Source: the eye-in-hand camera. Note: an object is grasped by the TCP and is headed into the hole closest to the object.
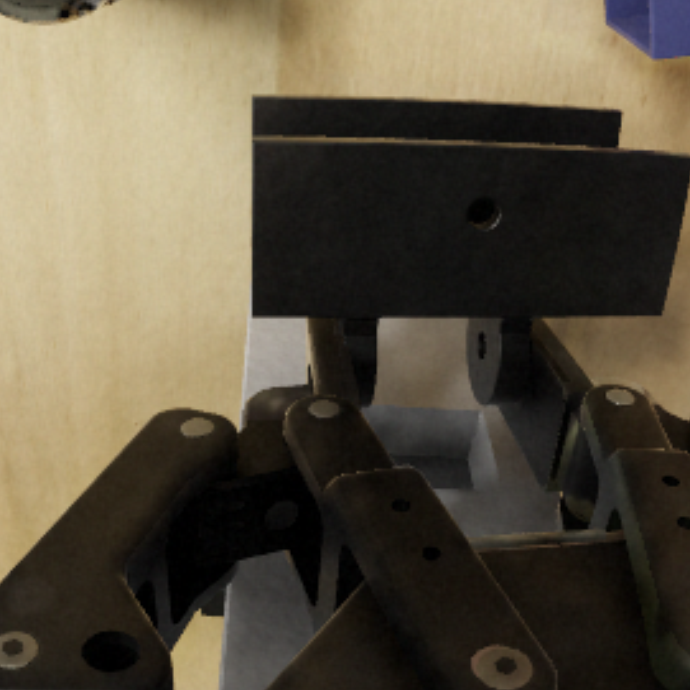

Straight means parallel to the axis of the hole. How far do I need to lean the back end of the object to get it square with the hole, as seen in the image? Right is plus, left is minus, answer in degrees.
5°
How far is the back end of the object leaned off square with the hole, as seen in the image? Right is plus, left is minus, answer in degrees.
-5°
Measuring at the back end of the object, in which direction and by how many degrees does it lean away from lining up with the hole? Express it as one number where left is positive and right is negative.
+5°
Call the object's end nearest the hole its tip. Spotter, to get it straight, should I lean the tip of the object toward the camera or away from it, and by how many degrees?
Away from the camera, 5°
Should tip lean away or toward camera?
away
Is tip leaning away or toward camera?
toward
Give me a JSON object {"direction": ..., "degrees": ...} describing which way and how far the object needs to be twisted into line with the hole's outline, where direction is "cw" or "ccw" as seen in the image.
{"direction": "cw", "degrees": 2}
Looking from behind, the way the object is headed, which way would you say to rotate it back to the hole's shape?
Clockwise.
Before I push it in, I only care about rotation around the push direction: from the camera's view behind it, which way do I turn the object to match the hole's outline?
Clockwise
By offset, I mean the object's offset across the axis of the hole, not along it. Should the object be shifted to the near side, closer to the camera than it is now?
Yes
